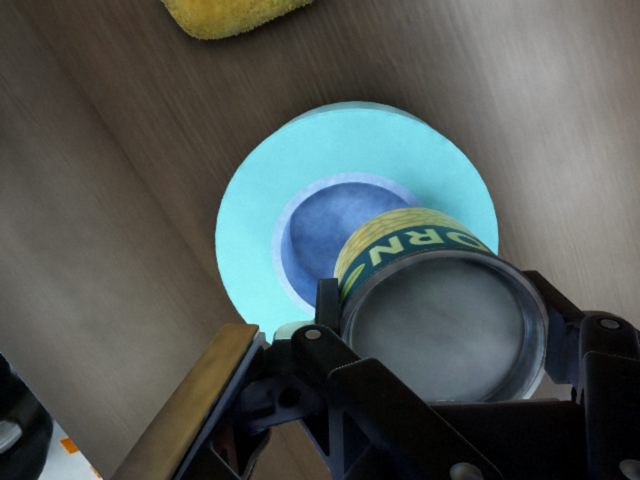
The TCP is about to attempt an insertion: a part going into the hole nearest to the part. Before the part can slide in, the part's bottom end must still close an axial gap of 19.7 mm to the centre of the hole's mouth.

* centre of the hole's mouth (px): (353, 254)
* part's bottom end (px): (409, 280)
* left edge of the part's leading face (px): (334, 291)
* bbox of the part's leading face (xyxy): [333, 207, 485, 347]
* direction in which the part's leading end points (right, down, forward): [0.01, -0.30, 0.95]
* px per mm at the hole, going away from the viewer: 2.0
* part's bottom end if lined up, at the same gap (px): (353, 271)
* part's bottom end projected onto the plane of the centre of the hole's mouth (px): (404, 262)
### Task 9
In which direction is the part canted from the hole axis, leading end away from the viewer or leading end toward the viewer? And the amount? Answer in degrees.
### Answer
2.2° away
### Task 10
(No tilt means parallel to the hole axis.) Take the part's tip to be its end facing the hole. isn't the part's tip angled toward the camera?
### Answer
no
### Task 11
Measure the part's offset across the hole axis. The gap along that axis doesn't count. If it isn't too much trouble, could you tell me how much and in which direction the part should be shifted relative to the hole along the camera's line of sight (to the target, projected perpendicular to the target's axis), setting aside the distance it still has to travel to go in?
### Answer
7.0 mm toward the camera
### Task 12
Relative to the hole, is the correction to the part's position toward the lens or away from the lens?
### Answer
Toward the lens
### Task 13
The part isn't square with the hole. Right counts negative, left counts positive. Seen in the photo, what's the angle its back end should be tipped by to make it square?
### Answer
4.2°
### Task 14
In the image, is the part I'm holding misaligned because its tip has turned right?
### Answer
No
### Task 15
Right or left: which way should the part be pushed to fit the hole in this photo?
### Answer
It should be pushed to the left.
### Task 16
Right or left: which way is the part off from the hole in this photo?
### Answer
It's off to the right.
